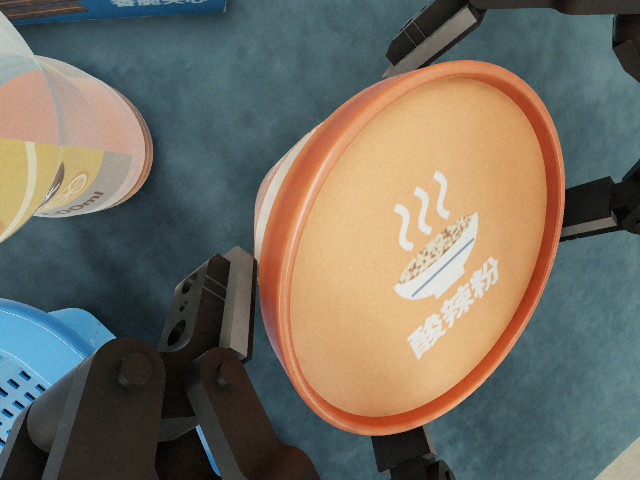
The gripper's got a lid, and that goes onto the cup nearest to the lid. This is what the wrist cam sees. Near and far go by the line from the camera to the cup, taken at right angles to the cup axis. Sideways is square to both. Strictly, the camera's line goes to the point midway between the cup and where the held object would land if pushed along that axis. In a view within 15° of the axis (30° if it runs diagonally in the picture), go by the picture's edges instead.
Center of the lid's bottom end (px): [417, 254]
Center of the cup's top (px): [396, 247]
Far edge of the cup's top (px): [494, 291]
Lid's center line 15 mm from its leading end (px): [451, 269]
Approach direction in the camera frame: [-0.27, -0.20, 0.94]
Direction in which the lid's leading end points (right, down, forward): [-0.49, -0.27, 0.83]
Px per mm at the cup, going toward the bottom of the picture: 2.6
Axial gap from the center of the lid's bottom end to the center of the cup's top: 1.5 cm
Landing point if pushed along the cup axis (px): [396, 245]
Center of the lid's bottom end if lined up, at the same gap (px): [416, 256]
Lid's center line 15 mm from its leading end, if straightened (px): [442, 266]
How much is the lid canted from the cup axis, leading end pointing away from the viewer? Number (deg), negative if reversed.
-14
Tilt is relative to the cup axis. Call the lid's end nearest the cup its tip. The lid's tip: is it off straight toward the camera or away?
Toward, by 14°.
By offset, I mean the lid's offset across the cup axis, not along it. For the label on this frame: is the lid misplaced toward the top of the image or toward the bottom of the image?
Top
